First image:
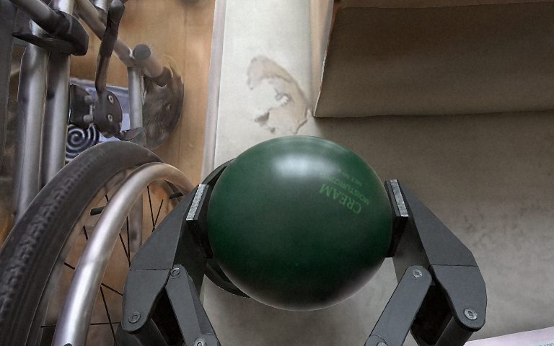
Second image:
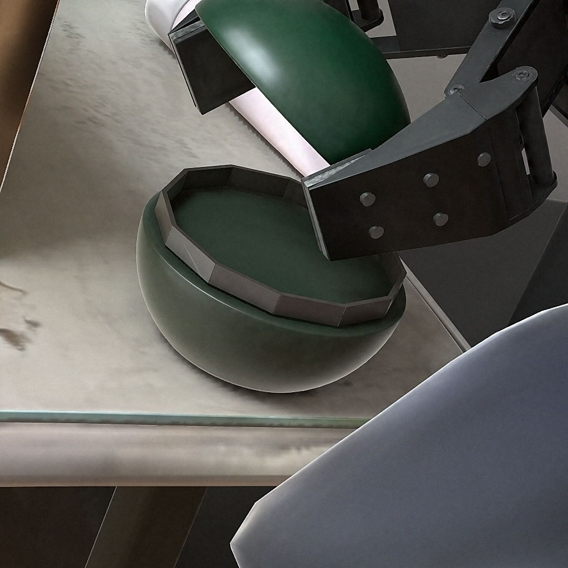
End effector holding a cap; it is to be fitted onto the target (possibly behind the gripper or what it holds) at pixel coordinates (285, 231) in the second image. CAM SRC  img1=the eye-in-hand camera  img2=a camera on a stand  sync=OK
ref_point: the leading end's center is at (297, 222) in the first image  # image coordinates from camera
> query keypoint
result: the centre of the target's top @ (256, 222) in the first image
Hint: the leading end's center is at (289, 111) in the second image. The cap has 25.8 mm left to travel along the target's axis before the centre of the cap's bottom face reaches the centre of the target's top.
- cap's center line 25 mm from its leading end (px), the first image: (296, 256)
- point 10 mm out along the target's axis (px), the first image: (253, 221)
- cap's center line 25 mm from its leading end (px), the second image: (357, 47)
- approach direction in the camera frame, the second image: [-0.34, 0.82, 0.46]
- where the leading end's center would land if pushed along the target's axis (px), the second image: (258, 191)
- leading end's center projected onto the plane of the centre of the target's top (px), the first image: (297, 225)
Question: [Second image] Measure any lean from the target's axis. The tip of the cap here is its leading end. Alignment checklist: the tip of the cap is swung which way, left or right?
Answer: left
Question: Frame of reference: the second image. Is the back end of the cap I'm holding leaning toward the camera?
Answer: No.
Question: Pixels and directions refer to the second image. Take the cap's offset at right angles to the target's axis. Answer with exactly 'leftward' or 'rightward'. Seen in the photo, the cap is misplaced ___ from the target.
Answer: leftward
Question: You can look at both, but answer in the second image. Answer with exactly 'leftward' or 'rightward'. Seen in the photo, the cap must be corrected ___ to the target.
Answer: rightward
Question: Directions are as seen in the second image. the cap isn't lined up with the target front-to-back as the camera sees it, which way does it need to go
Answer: forward, toward the camera
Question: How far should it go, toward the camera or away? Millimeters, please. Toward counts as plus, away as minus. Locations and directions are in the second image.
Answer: +17.8 mm
